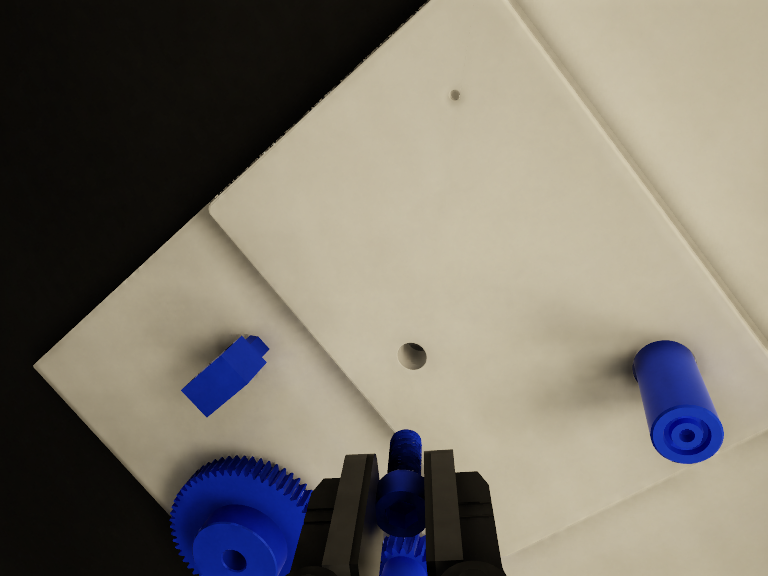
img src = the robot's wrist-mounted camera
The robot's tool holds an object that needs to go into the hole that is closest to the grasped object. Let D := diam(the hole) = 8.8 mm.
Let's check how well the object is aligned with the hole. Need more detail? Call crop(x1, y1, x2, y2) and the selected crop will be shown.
crop(290, 300, 520, 530)
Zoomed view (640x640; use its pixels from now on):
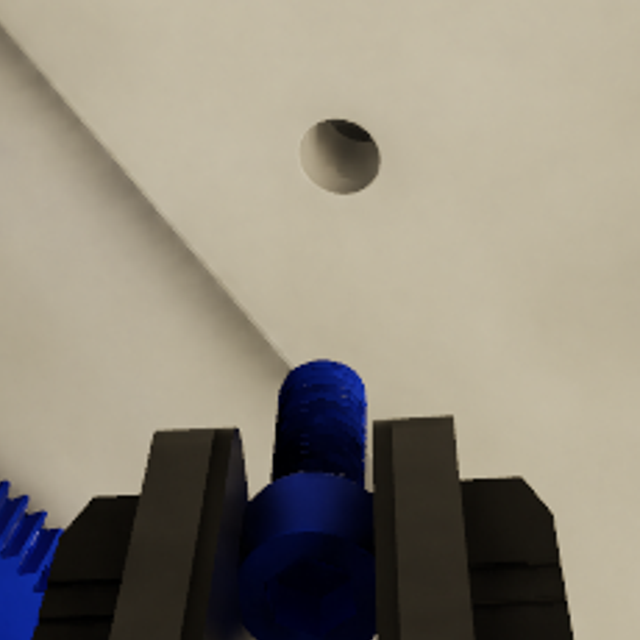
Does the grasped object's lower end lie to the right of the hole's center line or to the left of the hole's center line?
right
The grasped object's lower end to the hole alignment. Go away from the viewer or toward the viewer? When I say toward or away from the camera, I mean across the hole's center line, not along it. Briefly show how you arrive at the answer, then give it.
Leading end at [322, 396], hole at [338, 157]
Gap along the axis ≈ 38.1 mm
Pushed straight in, it lands at [392, 211]
Its miss has a component of 28.4 px away from the viewer
Scale that way ≈ 7.95 px/mm
Offset = 28.4 / 7.95 = 3.6 mm
Answer: toward
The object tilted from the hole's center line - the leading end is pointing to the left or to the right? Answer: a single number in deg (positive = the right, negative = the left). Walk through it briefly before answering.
Leading end at [322, 396]
20 mm back along its center line: [315, 531]
If it were straight, that would be at [274, 526]
The difference has a component of 40.1 px to the right
At about 12.09 px/mm, that's 40.1 / 12.09 = 3.3 mm
Its tail end leans asin(3.3 / 20) = 9° that way, so its leading end points to the left
Answer: -9
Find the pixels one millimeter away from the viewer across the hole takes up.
8.0
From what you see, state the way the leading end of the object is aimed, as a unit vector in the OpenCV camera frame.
[0.06, -0.35, 0.93]
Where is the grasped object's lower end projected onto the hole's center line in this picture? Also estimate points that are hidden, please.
[258, 333]
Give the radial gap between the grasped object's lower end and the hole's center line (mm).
8.5 mm
